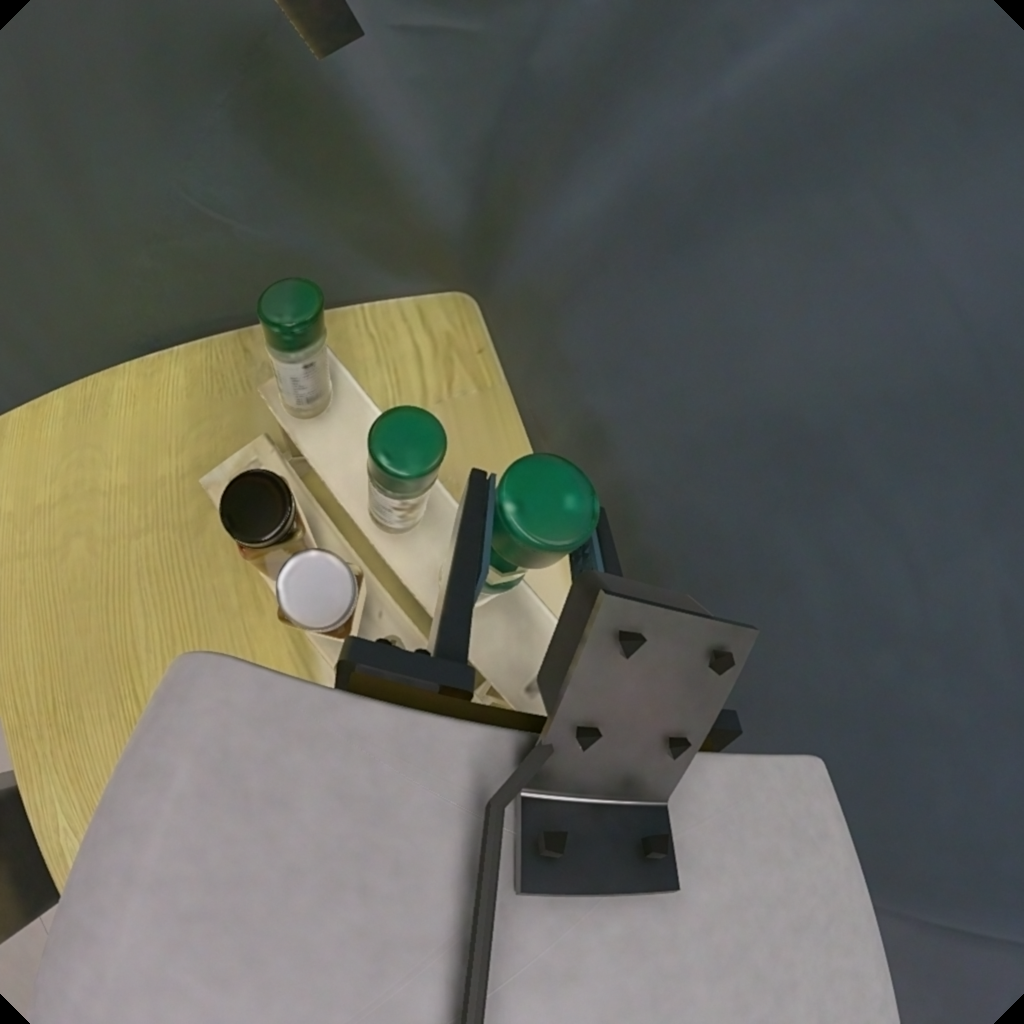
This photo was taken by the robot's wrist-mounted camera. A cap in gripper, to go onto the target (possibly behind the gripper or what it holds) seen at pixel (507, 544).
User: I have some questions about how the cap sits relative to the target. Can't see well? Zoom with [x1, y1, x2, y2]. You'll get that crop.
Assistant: [440, 450, 580, 590]
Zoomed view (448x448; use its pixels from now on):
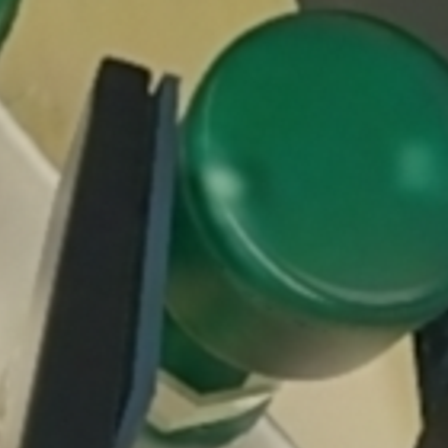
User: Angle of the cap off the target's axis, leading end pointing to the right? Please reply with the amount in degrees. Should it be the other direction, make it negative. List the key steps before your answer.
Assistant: Leading end at [286, 237]
20 mm back along its center line: [349, 166]
If it were straight, that would be at [345, 183]
The difference has a component of 4.0 px to the right
At about 9.27 px/mm, that's 4.0 / 9.27 = 0.4 mm
Its back end leans asin(0.4 / 20) = 1° that way, so its leading end points to the left
=> -1
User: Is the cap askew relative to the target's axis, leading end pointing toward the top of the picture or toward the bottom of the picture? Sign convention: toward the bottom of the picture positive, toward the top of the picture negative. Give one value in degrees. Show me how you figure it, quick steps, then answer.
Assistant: Leading end at [286, 237]
20 mm back along its center line: [349, 166]
If it were straight, that would be at [345, 183]
The difference has a component of 17.1 px toward the top of the picture
At about 9.3 px/mm, that's 17.1 / 9.3 = 1.8 mm
Its back end leans asin(1.8 / 20) = 5° that way, so its leading end points toward the bottom of the picture
=> 5
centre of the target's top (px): [215, 301]
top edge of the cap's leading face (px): [280, 101]
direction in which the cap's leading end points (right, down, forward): [-0.29, 0.38, 0.88]
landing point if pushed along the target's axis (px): [215, 301]
